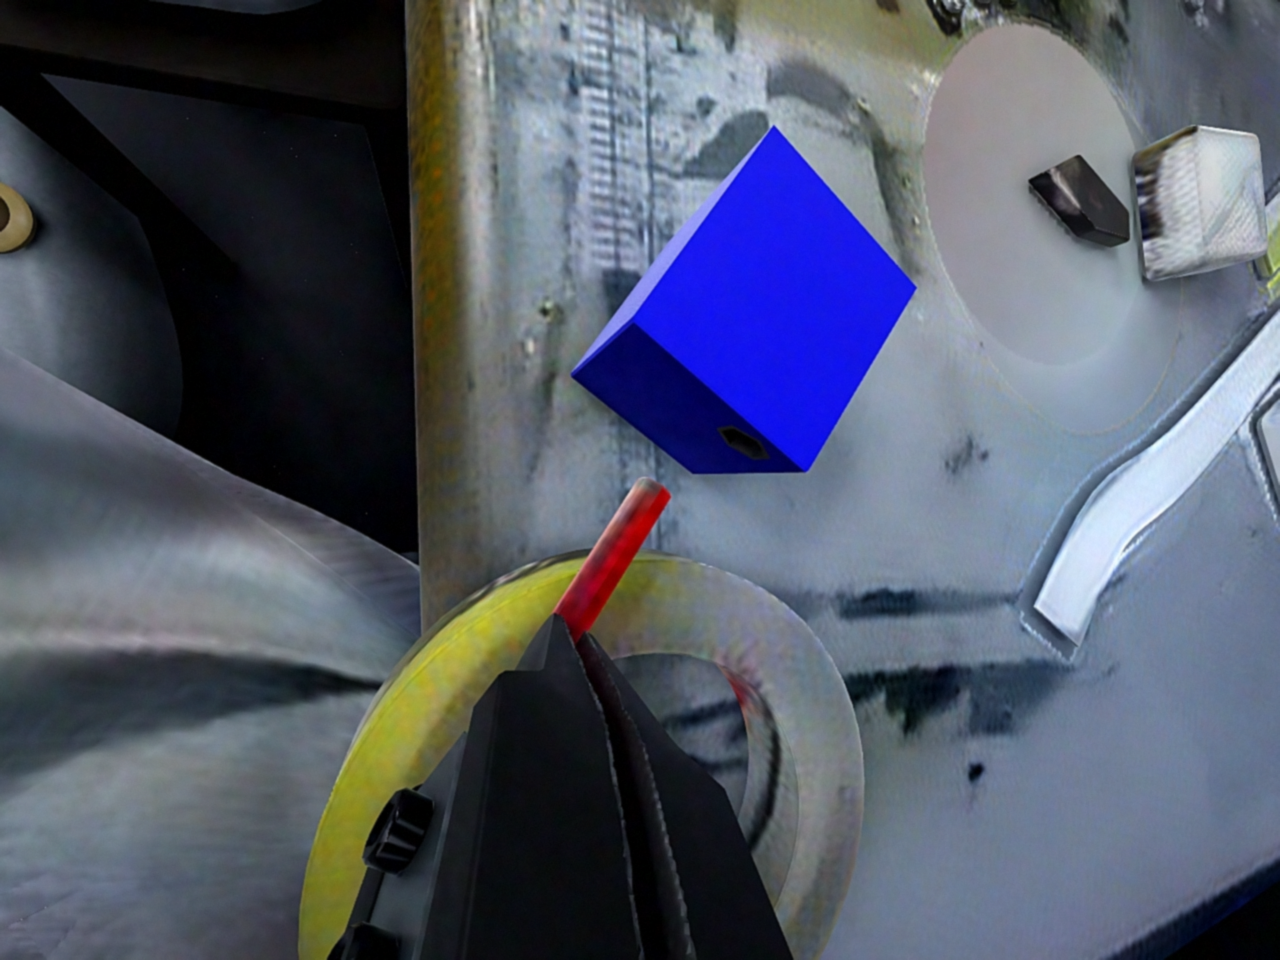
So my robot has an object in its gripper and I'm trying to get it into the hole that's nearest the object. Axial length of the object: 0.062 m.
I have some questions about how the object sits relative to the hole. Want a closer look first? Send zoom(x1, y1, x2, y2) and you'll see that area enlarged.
zoom(540, 330, 880, 670)
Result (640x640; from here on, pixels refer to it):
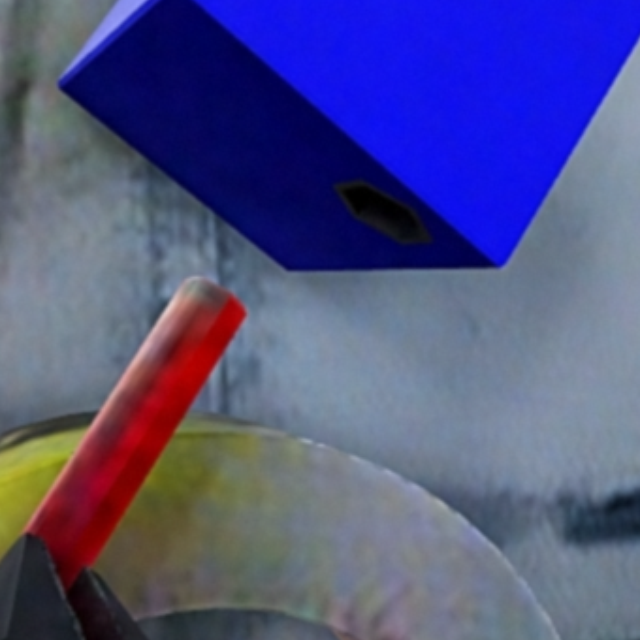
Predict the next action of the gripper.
Move the object 9.1 mm right and 1.7 mm to the near side. Then push it straight in.
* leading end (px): (218, 292)
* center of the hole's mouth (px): (382, 213)
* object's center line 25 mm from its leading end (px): (74, 520)
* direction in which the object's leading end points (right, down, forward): [0.53, -0.82, 0.21]
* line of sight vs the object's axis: 77 degrees
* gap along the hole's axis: 15.0 mm
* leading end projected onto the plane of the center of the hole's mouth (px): (300, 168)
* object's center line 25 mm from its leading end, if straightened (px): (69, 516)
